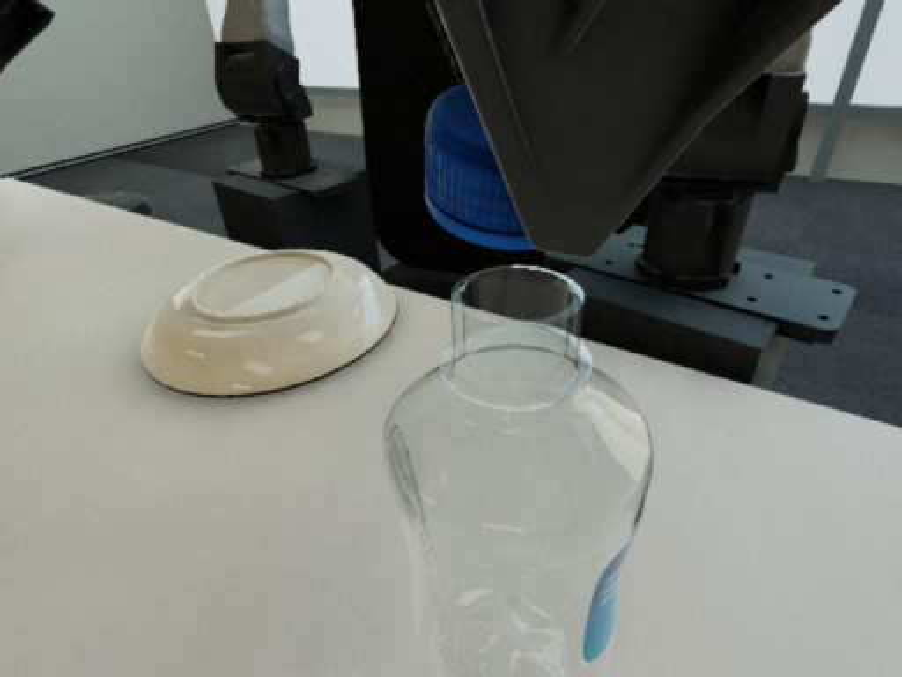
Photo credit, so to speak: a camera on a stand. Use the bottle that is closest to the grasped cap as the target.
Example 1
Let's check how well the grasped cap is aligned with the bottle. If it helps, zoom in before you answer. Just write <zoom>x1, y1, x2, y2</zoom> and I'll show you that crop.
<zoom>330, 50, 640, 360</zoom>
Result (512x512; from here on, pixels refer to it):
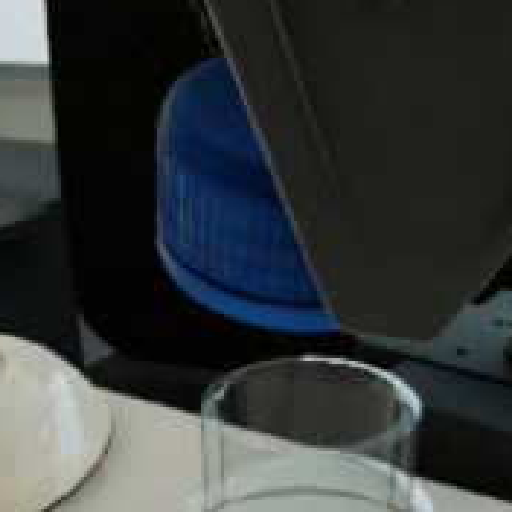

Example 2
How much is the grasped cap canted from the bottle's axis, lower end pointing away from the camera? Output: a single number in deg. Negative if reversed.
16

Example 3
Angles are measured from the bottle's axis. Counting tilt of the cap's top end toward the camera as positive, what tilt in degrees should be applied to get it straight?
-16°

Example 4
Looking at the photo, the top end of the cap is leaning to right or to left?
right

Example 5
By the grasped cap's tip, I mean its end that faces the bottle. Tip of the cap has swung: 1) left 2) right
1

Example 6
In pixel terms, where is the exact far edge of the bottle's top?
(308, 354)

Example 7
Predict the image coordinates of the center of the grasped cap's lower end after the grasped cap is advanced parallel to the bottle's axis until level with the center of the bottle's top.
(295, 381)

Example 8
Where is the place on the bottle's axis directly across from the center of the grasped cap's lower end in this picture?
(310, 257)

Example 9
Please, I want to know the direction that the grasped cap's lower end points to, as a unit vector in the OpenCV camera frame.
[-0.02, 0.65, 0.76]

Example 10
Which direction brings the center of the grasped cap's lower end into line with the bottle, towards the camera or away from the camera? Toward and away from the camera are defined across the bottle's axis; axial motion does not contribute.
Towards

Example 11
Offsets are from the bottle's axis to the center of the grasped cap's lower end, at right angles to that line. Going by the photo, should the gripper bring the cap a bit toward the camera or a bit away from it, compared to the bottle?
A bit toward the camera, 5.3 mm.

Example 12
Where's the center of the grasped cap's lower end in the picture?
(296, 242)

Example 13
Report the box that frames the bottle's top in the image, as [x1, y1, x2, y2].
[200, 354, 420, 459]

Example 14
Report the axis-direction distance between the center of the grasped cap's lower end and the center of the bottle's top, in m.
0.0180 m

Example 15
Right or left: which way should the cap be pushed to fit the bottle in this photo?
It should be pushed to the right.

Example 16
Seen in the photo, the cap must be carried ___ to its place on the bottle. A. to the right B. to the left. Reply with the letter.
A

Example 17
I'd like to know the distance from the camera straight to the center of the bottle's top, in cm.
10.6 cm
